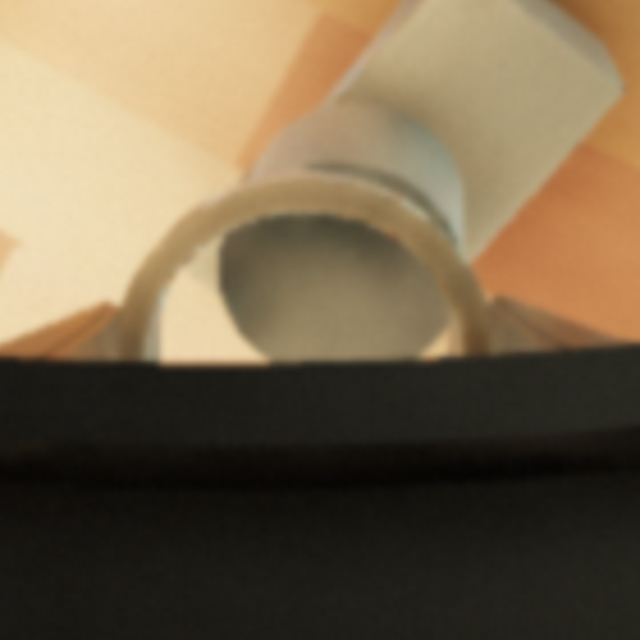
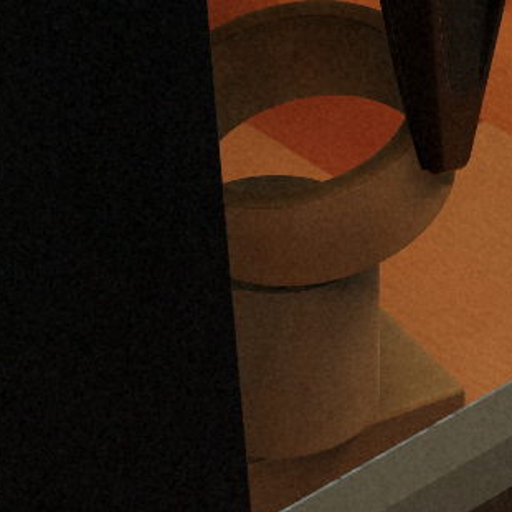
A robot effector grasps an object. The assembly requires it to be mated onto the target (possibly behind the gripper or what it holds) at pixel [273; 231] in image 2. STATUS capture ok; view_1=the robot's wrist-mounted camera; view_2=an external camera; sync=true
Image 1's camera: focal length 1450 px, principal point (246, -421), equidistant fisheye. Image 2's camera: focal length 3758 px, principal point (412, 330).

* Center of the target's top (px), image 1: (339, 277)
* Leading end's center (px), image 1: (304, 339)
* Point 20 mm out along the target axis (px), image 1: (323, 345)
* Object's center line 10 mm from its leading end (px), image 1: (304, 355)
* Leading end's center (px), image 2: (312, 180)
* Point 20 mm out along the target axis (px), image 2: (270, 107)
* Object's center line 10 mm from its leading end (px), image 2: (297, 128)
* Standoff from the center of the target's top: 5 mm
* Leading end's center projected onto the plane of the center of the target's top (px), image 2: (312, 213)
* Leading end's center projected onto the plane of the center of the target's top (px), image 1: (309, 320)

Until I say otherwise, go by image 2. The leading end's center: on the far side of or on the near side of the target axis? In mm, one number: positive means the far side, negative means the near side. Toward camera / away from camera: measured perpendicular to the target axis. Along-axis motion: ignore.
+4

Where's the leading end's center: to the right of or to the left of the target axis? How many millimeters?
5 mm right

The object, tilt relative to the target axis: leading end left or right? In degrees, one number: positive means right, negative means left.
+11

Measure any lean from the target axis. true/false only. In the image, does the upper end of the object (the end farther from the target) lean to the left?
true

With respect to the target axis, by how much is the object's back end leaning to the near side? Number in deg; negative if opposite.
+11

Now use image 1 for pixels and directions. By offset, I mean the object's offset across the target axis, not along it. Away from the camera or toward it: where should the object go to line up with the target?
Toward it
